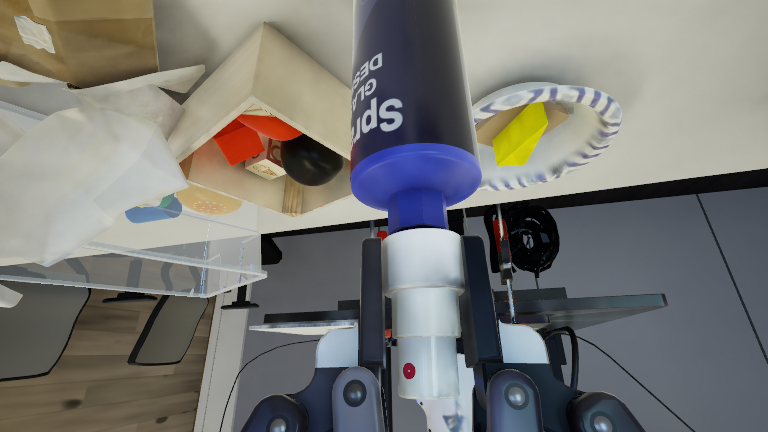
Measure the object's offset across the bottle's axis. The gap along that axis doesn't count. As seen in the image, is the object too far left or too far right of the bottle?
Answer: Too far right
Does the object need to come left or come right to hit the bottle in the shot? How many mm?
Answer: Left, 0.7 mm
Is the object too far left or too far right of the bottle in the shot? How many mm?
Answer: Right, 0.7 mm
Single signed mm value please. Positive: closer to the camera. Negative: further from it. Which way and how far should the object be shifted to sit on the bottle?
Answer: -6.9
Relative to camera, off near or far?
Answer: Near
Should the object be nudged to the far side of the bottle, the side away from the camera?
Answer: Yes
